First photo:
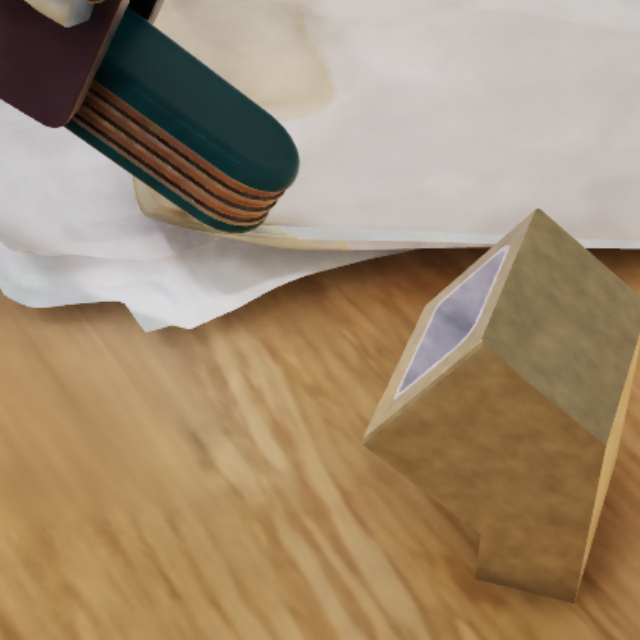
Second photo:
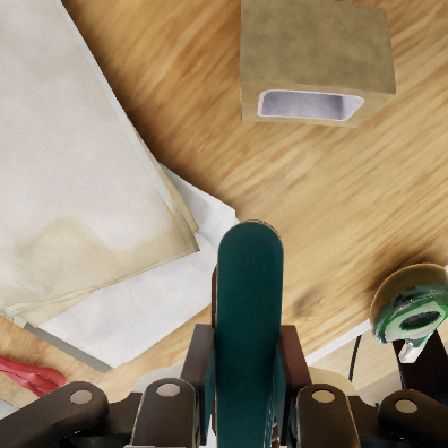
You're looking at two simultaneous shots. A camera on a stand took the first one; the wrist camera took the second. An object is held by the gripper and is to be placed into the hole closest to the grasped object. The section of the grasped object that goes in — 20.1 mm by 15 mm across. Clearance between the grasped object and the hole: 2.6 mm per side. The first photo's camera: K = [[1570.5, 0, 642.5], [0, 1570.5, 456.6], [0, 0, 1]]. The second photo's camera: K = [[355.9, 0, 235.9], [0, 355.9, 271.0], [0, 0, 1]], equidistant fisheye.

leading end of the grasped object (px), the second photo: (252, 220)
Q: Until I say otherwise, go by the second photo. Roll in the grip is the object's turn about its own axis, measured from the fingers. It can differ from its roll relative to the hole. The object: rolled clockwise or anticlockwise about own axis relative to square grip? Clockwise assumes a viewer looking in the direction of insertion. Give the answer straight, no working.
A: anticlockwise
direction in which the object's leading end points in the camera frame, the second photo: [0.01, -0.98, -0.19]
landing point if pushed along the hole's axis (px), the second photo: (253, 120)
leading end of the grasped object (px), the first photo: (280, 199)
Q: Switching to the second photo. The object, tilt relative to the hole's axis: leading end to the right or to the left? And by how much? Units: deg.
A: right, 0.4°
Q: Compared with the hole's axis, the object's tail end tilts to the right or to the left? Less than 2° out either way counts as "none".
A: none
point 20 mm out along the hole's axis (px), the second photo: (309, 176)
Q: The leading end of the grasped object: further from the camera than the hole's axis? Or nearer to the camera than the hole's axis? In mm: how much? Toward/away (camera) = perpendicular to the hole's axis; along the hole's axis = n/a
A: further, 14 mm
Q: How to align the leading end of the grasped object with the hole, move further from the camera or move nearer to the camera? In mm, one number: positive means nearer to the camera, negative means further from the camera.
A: 14
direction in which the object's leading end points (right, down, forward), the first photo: [0.77, 0.56, 0.32]
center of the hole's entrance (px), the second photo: (308, 106)
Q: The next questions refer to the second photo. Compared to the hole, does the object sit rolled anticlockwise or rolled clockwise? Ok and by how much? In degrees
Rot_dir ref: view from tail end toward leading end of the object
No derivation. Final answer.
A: anticlockwise, 5.3°
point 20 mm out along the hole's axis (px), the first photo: (359, 242)
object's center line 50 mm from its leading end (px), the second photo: (248, 369)
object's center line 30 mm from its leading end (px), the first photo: (129, 90)
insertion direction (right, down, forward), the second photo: [0.02, -0.99, -0.12]
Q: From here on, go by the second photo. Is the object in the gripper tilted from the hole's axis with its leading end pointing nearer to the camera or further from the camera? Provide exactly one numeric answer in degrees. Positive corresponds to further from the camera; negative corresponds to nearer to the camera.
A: -4.2
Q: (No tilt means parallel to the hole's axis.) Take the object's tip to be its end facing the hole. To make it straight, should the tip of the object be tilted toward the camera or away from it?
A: The tip should be tilted 4.2° away from the camera.
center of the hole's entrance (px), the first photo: (453, 318)
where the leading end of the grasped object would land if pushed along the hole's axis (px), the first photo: (423, 314)
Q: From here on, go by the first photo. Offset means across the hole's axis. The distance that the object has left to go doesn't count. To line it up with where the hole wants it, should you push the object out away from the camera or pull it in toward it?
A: Pull in
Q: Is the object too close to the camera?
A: No.
